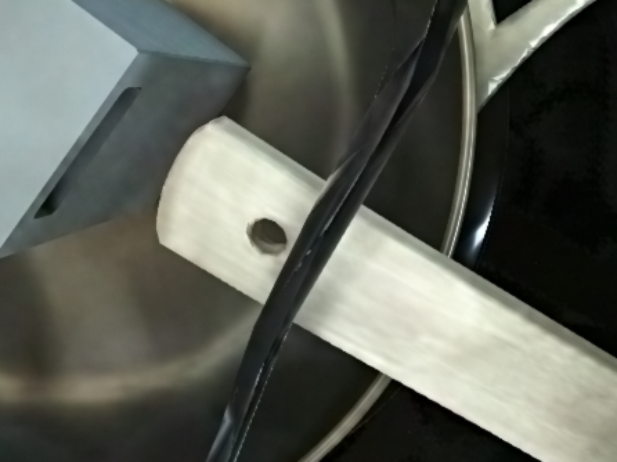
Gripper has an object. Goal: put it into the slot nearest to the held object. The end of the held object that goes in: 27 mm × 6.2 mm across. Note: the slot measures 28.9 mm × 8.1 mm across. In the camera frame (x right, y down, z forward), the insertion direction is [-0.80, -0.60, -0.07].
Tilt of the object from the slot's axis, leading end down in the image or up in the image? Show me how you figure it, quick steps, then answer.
Leading end at [174, 169]
50 mm back along its center line: [413, 311]
If it were straight, that would be at [397, 333]
The difference has a component of 25.9 px up in the image
At about 5.57 px/mm, that's 25.9 / 5.57 = 4.6 mm
Its rear end leans asin(4.6 / 50) = 5° that way, so its leading end points down in the image
Answer: Down
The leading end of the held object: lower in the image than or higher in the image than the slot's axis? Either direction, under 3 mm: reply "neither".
Higher
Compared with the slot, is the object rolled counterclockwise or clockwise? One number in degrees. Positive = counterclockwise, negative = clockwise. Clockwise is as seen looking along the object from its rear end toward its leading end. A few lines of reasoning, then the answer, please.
Across its leading end, its midline runs from [155, 213] to [193, 123]
Matched to the slot, that would run from [147, 217] to [200, 121]
So it's rolled about 17° counterclockwise
Answer: 17
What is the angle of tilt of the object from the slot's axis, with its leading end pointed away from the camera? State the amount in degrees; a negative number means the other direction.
5
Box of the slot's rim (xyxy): [30, 86, 143, 220]
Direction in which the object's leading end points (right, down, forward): [-0.86, -0.51, -0.01]
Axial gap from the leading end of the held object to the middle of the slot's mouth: 13.4 mm
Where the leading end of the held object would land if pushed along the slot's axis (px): [112, 124]
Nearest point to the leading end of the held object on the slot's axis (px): [150, 197]
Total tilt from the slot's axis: 7 degrees
